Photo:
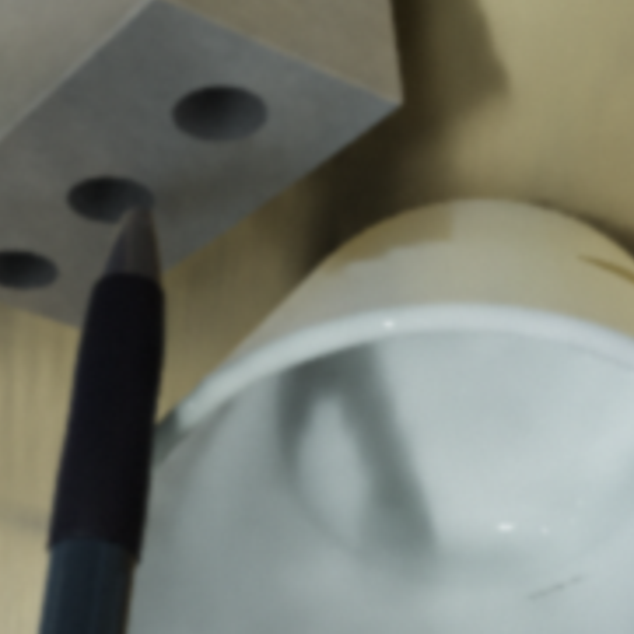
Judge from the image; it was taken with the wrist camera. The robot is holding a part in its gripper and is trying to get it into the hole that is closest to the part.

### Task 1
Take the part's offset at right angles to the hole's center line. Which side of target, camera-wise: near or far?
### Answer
Far.
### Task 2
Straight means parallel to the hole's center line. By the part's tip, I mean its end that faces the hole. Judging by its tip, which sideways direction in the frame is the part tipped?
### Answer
Right
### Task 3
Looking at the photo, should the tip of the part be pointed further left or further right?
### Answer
It should be pointed further left.
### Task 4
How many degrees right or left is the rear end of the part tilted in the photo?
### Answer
5° left.
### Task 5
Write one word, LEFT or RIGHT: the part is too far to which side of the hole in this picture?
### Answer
RIGHT
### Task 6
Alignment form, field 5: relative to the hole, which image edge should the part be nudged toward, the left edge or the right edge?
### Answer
Left edge
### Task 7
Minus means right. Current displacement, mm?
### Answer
-4 mm
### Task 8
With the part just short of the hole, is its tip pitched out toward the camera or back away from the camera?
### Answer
Back away from the camera
